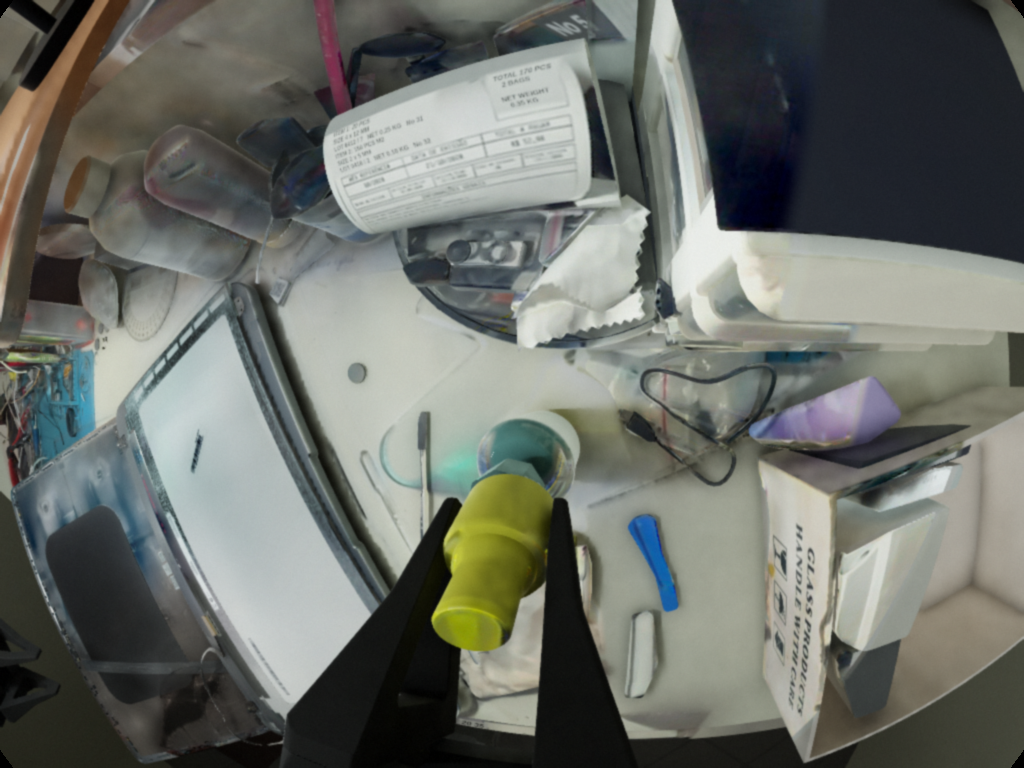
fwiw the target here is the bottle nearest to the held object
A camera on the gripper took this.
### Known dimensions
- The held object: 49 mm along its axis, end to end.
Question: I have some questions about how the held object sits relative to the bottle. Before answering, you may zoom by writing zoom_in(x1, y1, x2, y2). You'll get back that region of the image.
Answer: zoom_in(400, 430, 660, 690)
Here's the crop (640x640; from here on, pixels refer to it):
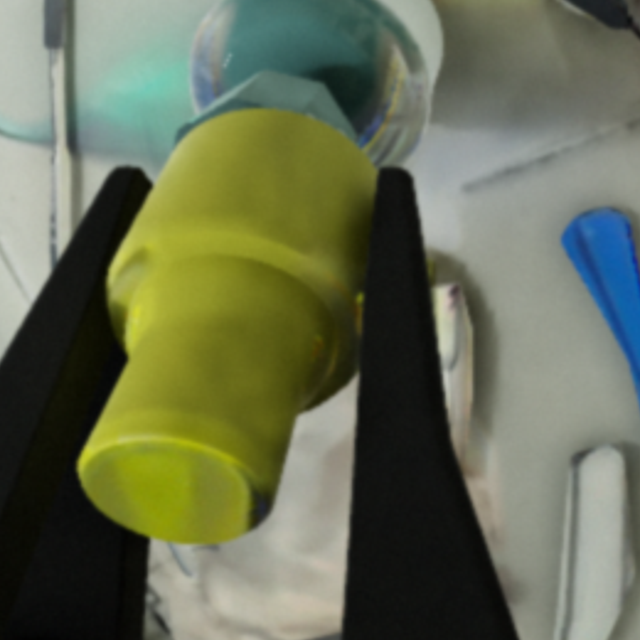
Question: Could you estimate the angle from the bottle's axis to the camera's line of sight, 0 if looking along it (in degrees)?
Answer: 20
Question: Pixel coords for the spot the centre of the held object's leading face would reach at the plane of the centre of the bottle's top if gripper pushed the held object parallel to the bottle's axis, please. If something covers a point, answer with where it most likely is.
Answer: (290, 185)
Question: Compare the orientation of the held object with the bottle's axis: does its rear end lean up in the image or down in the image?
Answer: Down
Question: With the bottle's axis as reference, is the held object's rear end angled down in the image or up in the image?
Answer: Down
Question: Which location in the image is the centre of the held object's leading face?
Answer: (276, 207)
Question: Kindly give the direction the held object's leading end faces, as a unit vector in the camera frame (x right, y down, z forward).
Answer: [0.18, -0.26, 0.95]
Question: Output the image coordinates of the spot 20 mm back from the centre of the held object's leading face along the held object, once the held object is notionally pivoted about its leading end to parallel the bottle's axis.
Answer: (241, 262)
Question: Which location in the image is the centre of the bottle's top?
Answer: (249, 184)
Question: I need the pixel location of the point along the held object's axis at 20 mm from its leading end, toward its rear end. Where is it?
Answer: (242, 305)
